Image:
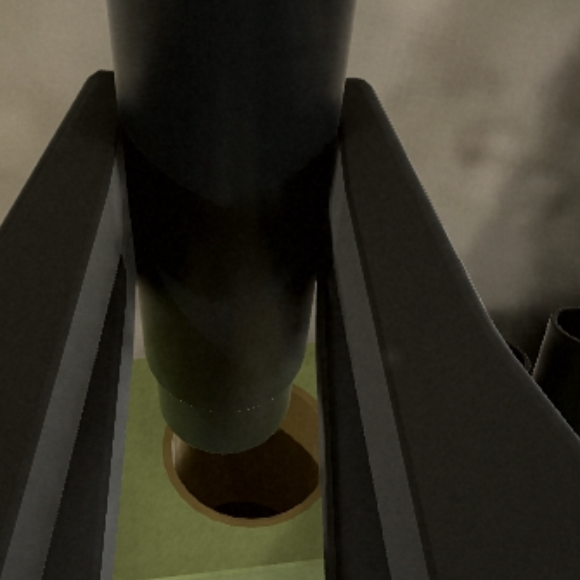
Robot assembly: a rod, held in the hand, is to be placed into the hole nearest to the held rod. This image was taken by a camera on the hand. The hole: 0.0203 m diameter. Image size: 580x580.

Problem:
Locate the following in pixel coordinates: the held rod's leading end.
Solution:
x=224, y=394

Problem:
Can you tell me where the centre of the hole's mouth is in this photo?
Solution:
x=250, y=446

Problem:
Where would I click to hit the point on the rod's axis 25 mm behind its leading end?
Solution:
x=226, y=276

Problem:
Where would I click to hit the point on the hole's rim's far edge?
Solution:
x=253, y=379

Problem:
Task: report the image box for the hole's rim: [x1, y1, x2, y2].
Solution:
[171, 379, 328, 518]

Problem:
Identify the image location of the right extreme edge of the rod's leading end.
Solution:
x=290, y=397

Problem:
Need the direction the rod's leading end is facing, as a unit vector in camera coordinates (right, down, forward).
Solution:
[-0.06, 0.52, 0.85]

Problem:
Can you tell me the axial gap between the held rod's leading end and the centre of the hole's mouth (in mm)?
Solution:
15.4

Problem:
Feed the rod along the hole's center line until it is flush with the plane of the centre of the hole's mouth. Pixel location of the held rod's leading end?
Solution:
x=222, y=457

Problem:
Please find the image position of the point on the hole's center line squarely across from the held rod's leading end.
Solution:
x=255, y=383

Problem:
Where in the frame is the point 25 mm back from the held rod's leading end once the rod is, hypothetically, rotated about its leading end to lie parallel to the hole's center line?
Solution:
x=228, y=261

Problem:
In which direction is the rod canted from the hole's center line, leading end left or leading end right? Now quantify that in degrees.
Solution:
0 degrees

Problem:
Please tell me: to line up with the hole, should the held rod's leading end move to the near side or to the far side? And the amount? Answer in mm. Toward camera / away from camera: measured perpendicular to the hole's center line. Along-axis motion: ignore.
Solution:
1.8 mm to the far side

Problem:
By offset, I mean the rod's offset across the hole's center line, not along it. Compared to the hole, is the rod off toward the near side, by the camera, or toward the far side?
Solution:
Toward the near side, 1.8 mm.

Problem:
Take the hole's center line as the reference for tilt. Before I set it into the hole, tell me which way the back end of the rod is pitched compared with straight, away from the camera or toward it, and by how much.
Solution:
Toward the camera by 4°

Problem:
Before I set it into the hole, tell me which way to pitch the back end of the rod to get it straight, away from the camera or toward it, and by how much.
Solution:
Away from the camera by 4°
